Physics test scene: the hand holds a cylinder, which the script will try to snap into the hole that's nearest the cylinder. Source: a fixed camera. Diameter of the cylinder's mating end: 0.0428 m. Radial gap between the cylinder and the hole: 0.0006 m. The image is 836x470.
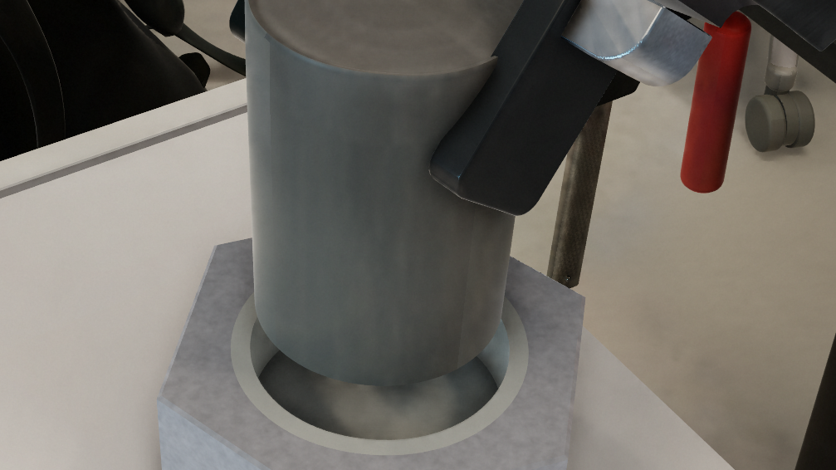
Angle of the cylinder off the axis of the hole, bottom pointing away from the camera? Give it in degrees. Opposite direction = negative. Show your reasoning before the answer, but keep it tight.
If it were straight, the cylinder would be seen about 47° from end-on
It's seen about 47° from end-on
Its rear end leans 47 - 47 = 0°
Final answer: 0
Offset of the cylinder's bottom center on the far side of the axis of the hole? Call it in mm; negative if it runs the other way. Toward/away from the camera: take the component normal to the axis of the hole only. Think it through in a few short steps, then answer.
Bottom at (378, 301), hole at (380, 343)
Gap along the axis ≈ 4.0 mm
Pushed straight in, it lands at (377, 318)
Its miss has a component of 25.1 px farther from the camera
Scale that way ≈ 4.05 px/mm
Offset = 25.1 / 4.05 = 6.2 mm
Final answer: 6.2
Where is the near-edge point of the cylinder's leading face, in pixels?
(374, 390)
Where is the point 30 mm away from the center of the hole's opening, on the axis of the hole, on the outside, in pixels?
(387, 208)
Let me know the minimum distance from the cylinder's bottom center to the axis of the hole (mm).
6.2 mm
